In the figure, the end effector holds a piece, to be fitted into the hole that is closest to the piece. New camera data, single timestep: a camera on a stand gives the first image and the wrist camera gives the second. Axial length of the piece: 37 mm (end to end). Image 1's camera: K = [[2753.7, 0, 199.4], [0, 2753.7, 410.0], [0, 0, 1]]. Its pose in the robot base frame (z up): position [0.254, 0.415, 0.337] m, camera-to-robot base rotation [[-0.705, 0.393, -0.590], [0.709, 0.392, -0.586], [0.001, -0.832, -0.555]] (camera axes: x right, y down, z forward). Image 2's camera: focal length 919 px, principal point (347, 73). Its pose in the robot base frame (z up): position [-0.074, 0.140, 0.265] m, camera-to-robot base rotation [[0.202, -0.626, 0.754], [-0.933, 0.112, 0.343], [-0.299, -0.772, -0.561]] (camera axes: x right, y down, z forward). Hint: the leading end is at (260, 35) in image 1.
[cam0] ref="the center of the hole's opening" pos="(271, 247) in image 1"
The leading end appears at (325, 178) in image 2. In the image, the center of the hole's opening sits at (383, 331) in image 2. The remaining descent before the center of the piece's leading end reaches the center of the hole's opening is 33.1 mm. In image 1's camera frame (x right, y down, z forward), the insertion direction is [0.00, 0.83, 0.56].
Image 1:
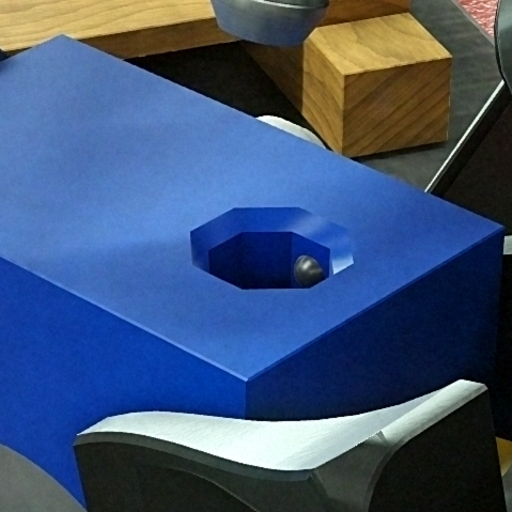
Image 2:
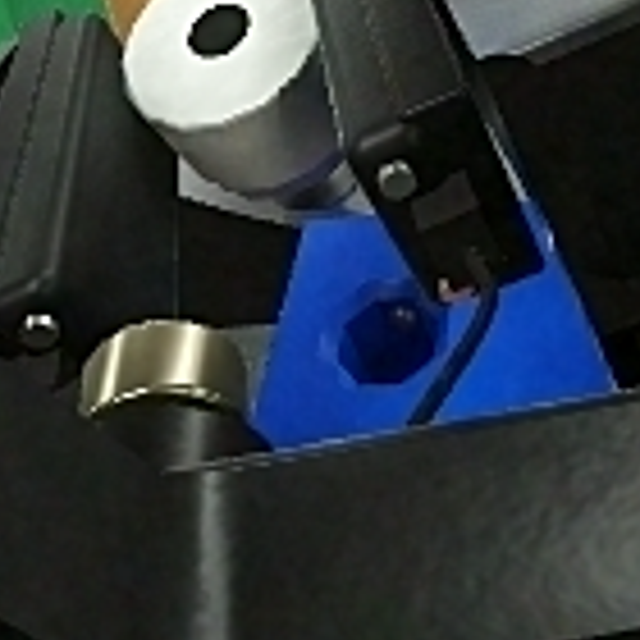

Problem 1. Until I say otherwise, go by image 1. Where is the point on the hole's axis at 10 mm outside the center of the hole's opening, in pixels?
(272, 184)
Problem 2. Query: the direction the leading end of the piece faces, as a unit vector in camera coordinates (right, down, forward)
[-0.19, 0.92, 0.34]
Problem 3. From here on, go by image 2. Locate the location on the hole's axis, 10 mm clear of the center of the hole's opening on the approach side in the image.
(365, 293)
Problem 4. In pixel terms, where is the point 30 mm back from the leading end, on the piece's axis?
(243, 64)
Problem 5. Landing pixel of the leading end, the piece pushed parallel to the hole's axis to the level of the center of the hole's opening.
(387, 318)
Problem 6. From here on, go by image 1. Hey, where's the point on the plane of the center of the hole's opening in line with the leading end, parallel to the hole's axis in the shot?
(257, 254)
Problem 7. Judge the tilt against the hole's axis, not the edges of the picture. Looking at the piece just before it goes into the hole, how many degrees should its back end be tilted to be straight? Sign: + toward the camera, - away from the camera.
+14°
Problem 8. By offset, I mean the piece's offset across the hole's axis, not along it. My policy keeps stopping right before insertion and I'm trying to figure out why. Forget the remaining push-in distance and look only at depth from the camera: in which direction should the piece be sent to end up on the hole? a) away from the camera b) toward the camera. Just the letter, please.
a
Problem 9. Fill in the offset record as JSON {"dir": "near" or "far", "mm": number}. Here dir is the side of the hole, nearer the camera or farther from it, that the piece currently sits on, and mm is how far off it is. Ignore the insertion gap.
{"dir": "near", "mm": 1.8}
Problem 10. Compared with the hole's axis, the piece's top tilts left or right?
right
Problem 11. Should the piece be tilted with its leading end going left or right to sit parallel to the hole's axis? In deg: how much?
right, 10°
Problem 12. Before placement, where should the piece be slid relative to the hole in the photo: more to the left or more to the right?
It should be slid more to the right.
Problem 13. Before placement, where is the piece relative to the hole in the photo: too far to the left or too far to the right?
It's too far to the left.
